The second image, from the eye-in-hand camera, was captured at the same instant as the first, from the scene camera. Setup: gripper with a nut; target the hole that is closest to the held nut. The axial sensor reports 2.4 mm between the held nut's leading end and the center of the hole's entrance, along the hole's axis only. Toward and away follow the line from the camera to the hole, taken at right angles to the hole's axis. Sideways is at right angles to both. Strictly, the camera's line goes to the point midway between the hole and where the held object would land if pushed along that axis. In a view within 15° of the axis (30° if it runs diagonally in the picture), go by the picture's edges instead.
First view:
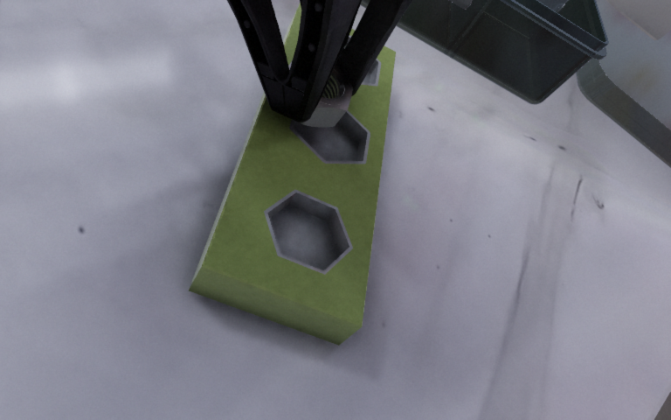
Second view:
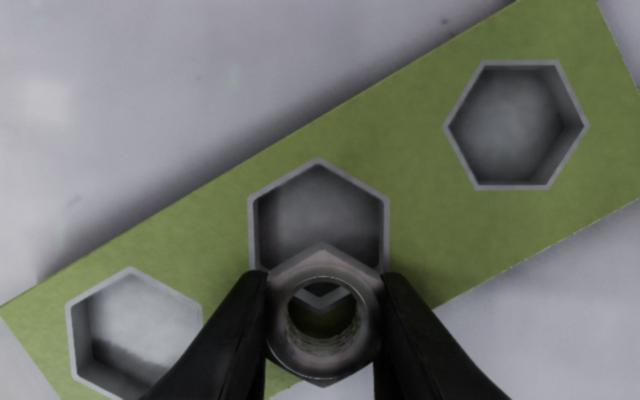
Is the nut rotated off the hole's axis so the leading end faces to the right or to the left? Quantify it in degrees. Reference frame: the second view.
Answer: 1° left
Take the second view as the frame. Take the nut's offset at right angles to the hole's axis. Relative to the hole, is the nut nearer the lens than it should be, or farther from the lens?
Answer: Farther
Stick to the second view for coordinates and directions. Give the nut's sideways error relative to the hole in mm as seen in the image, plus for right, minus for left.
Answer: +0.7 mm
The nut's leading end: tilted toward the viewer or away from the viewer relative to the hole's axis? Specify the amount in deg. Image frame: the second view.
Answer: 5° away
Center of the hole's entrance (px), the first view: (331, 130)
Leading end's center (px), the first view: (307, 101)
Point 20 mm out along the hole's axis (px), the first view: (357, 92)
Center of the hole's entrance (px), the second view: (318, 238)
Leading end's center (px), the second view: (321, 302)
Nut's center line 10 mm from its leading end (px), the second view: (322, 318)
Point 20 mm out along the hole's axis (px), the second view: (318, 266)
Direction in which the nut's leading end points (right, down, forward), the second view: [-0.01, -0.07, 1.00]
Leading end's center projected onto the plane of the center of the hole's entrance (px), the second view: (321, 298)
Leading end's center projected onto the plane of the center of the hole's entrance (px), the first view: (305, 105)
